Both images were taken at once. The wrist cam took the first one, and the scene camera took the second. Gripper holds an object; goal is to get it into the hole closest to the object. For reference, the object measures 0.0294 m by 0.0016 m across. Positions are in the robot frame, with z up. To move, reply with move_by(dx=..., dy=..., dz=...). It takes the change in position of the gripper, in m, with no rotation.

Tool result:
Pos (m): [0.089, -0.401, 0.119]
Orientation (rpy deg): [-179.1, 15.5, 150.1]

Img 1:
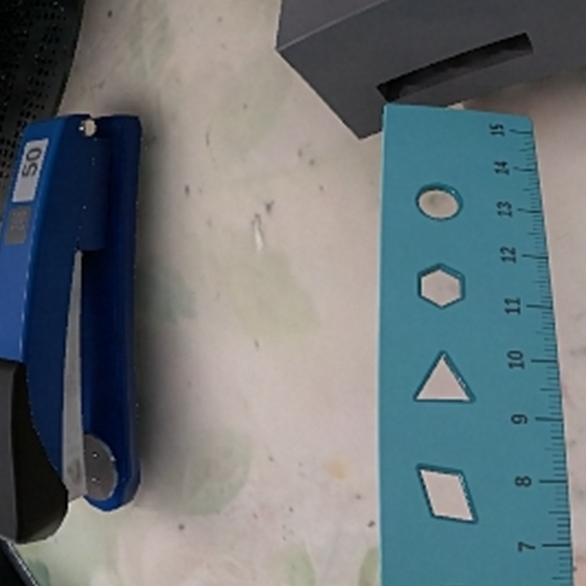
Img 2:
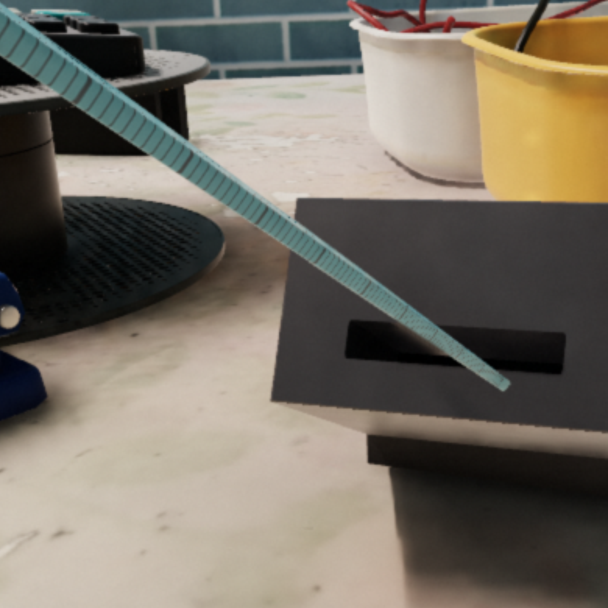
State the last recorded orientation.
[-179.1, 15.5, 150.1]
